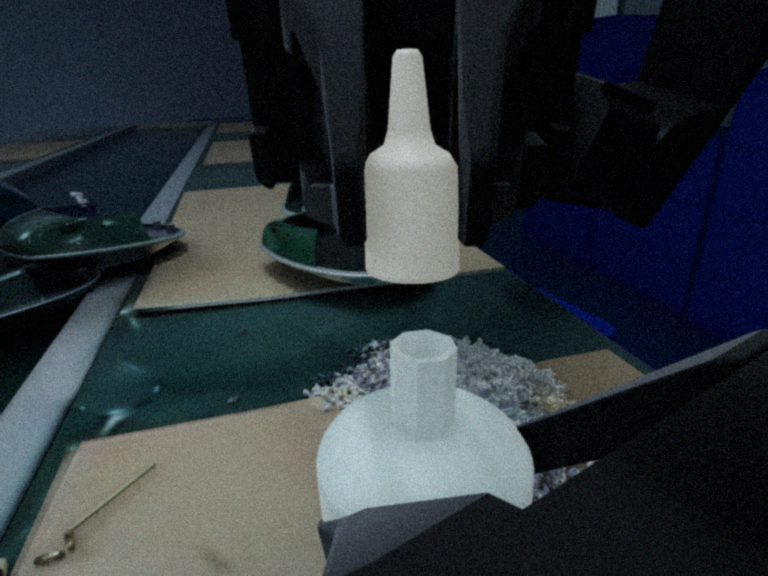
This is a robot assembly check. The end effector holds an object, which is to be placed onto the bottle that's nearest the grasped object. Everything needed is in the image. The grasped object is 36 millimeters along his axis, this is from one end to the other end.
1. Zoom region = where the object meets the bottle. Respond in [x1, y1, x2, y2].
[200, 0, 650, 450]
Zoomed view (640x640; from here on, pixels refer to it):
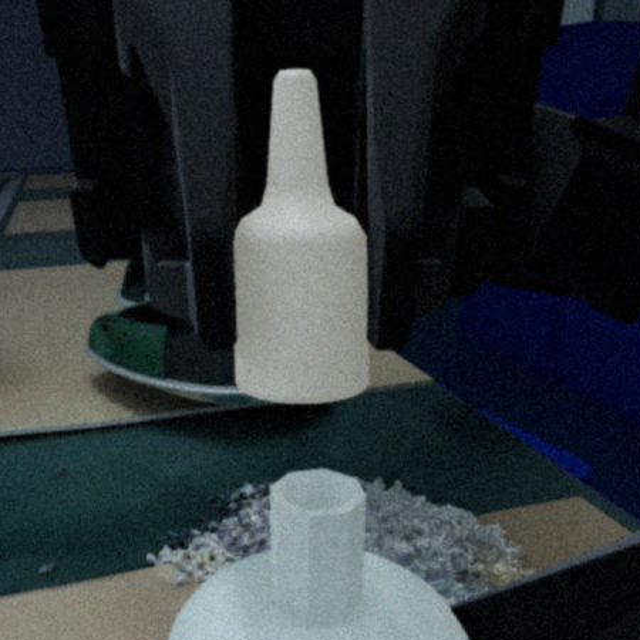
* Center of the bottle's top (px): [317, 490]
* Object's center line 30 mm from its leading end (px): [302, 130]
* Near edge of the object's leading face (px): [301, 404]
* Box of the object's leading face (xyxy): [235, 360, 368, 403]
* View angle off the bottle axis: 60 deg
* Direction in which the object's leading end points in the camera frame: [0.02, 0.93, 0.36]
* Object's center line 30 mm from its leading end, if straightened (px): [299, 130]
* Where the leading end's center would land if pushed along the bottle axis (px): [302, 485]
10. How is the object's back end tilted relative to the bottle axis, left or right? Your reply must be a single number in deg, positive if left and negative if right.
-1
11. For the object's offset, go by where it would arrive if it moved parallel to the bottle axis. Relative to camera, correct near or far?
Near
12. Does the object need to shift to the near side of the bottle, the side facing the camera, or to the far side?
near
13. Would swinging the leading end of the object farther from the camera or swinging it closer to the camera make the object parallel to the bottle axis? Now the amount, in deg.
Farther, 2 deg
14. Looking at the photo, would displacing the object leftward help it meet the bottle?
No
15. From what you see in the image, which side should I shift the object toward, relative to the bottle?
The right
